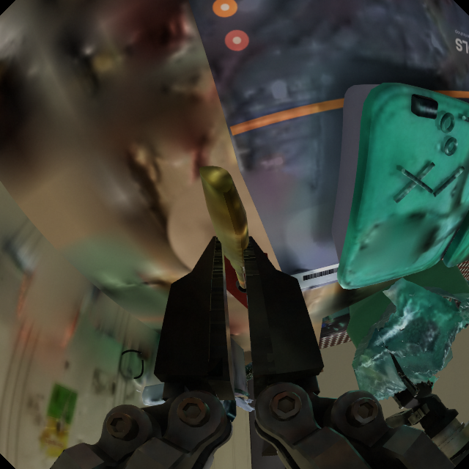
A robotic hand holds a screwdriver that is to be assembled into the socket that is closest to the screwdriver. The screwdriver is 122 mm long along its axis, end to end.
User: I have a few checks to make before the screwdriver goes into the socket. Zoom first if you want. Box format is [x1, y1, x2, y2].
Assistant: [190, 230, 290, 330]
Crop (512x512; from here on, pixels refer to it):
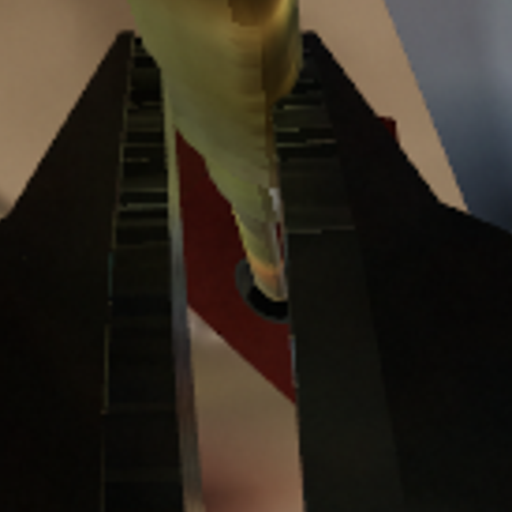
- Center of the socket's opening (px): [269, 288]
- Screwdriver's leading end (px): [270, 283]
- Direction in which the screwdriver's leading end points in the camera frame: [0.08, 0.42, 0.90]
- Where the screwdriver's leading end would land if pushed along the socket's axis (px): [271, 285]
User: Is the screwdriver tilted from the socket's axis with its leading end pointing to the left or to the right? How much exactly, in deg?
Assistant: Right, 1°
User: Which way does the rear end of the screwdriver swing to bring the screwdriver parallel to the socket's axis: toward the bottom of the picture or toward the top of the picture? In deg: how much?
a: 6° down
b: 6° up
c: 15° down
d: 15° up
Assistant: a
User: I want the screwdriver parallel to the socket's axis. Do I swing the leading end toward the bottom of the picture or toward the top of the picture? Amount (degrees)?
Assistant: Up, 6°
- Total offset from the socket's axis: 0.5 mm
